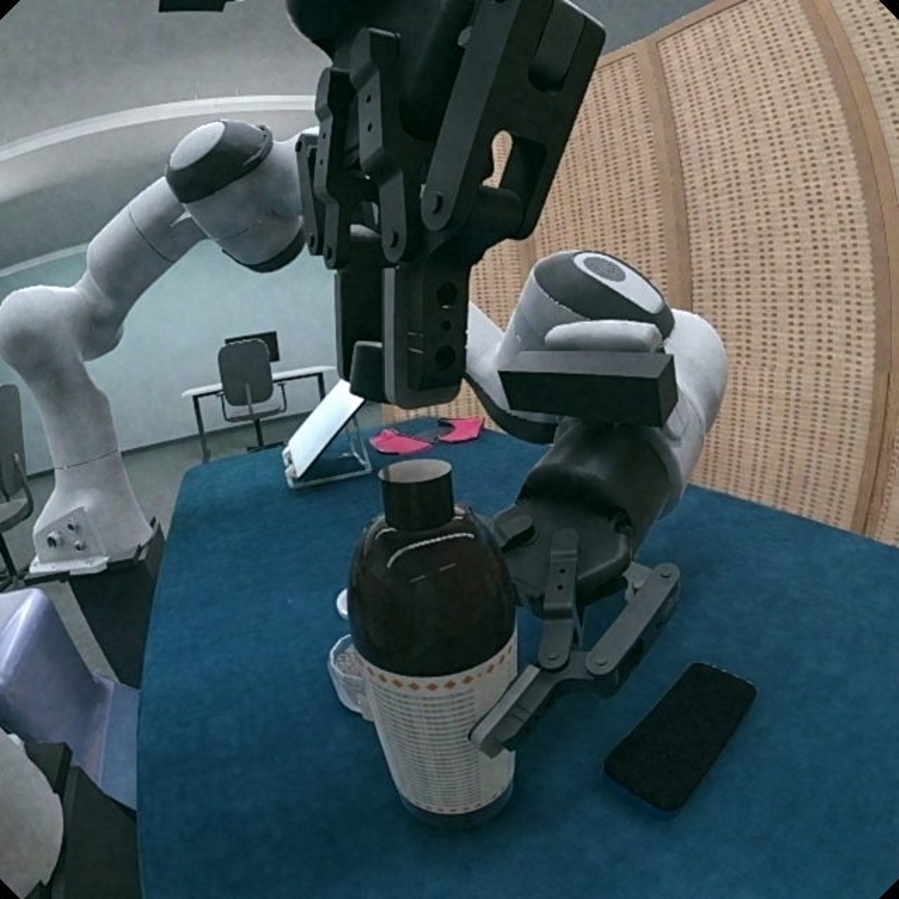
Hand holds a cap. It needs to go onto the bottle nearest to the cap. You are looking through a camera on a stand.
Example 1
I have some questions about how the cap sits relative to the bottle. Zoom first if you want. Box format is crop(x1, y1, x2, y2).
crop(280, 360, 450, 530)
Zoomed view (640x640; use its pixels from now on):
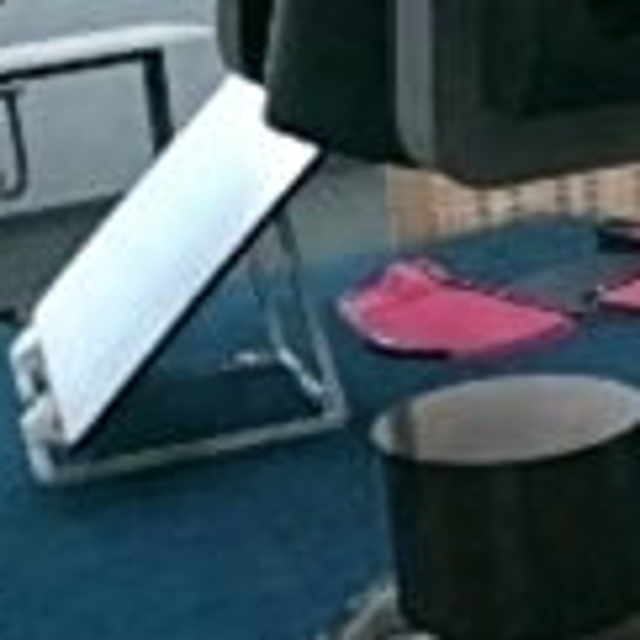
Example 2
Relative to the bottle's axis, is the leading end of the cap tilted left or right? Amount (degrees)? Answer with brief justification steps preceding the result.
Leading end at (426, 140)
10 mm back along its center line: (444, 22)
If it were straight, that would be at (413, 21)
The difference has a component of 30.7 px right
At about 12.12 px/mm, that's 30.7 / 12.12 = 2.5 mm
Its upper end leans asin(2.5 / 10) = 14° that way, so its leading end points left
So: 14° left
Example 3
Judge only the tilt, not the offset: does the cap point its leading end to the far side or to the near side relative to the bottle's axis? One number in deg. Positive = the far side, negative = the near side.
2
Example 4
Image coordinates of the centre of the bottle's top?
(509, 414)
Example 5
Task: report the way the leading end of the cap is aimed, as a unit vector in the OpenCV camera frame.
[-0.17, 0.95, 0.27]
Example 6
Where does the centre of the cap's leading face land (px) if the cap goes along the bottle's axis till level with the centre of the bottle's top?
(459, 421)
